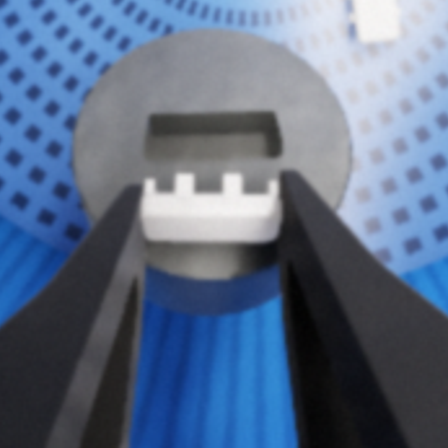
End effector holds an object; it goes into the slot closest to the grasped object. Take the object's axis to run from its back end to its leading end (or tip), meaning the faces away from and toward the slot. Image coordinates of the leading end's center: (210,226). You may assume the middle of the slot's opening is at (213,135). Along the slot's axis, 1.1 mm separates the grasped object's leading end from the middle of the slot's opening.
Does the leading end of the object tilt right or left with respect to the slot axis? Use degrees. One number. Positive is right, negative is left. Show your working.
Leading end at (210,226)
10 mm back along its center line: (211,205)
If it were straight, that would be at (212,204)
The difference has a component of 0.9 px left
At about 5.82 px/mm, that's 0.9 / 5.82 = 0.2 mm
Its back end leans asin(0.2 / 10) = 1° that way, so its leading end points right
Final answer: 1
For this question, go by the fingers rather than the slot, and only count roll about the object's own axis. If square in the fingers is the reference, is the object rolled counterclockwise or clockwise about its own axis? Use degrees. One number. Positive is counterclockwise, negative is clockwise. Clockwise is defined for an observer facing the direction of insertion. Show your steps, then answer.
Across its leading end, its midline runs from (152,225) to (269,226)
Square in the fingers, that would run from (152,226) to (269,225)
So it's rolled about 1° clockwise
Final answer: -1
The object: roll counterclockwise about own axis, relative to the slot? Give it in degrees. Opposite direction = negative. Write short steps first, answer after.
Across its leading end, its midline runs from (152,225) to (269,226)
Matched to the slot, that would run from (151,228) to (269,223)
So it's rolled about 3° clockwise
Final answer: -3
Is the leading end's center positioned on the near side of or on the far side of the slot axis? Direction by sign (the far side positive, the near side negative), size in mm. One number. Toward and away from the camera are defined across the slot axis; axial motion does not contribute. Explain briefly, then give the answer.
Leading end at (210,226), slot at (213,135)
Gap along the axis ≈ 1.1 mm
Pushed straight in, it lands at (210,228)
Its miss has a component of 92.8 px to the near side
Scale that way ≈ 4.75 px/mm
Offset = 92.8 / 4.75 = 19.5 mm
Final answer: -19.5
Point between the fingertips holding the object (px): (211,203)
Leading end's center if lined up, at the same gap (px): (213,132)
